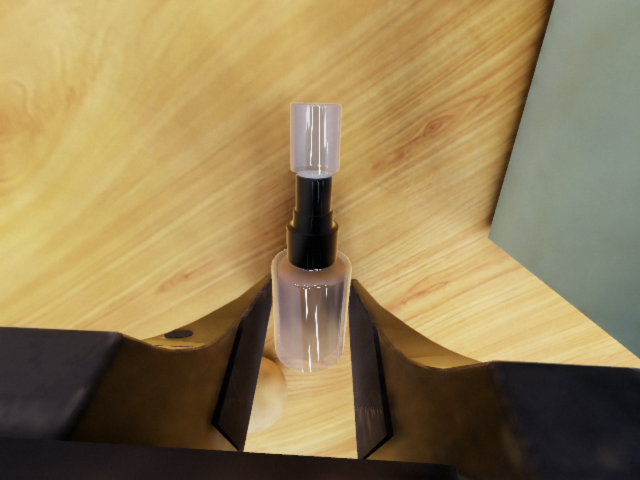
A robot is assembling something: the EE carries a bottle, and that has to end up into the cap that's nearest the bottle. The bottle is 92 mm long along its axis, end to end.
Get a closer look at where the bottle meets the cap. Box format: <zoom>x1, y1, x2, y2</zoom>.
<zoom>220, 130, 390, 300</zoom>
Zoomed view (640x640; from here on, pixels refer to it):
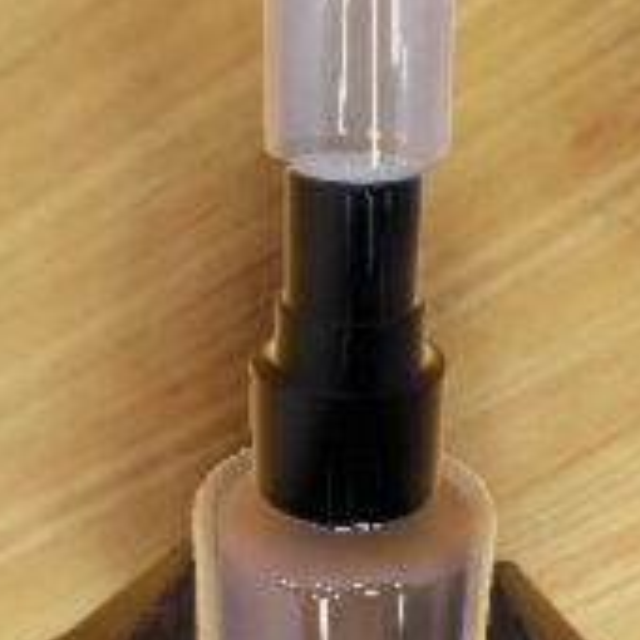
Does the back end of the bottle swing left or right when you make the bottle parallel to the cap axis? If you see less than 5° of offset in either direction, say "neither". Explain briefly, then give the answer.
Leading end at [355, 166]
50 mm back along its center line: [344, 563]
If it were straight, that would be at [348, 570]
The difference has a component of 4.3 px left
At about 8.01 px/mm, that's 4.3 / 8.01 = 0.5 mm
Its back end leans asin(0.5 / 50) = 1° that way, so its leading end points right
Answer: neither
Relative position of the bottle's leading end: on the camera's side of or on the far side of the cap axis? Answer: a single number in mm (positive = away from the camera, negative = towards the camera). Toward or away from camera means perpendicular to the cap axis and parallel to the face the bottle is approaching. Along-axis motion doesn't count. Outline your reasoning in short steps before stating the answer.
Leading end at [355, 166], cap at [357, 149]
Gap along the axis ≈ 1.4 mm
Pushed straight in, it lands at [355, 152]
Its miss has a component of 3.7 px towards the camera
Scale that way ≈ 1.85 px/mm
Offset = 3.7 / 1.85 = 2.0 mm
Answer: -2.0
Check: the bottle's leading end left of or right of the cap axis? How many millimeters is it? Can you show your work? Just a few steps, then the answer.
Leading end at [355, 166], cap at [357, 149]
Gap along the axis ≈ 1.4 mm
Pushed straight in, it lands at [355, 152]
Its miss has a component of 2.3 px left
Scale that way ≈ 9.49 px/mm
Offset = 2.3 / 9.49 = 0.2 mm
Answer: 0.2 mm left
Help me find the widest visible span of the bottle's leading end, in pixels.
140
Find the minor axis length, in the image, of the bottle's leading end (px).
34
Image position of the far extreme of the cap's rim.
[357, 134]
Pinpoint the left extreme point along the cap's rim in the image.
[273, 147]
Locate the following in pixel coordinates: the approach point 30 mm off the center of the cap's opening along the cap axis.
[353, 406]
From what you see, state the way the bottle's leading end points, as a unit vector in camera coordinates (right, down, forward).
[0.04, -0.90, -0.44]
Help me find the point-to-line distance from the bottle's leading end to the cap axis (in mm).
2.0
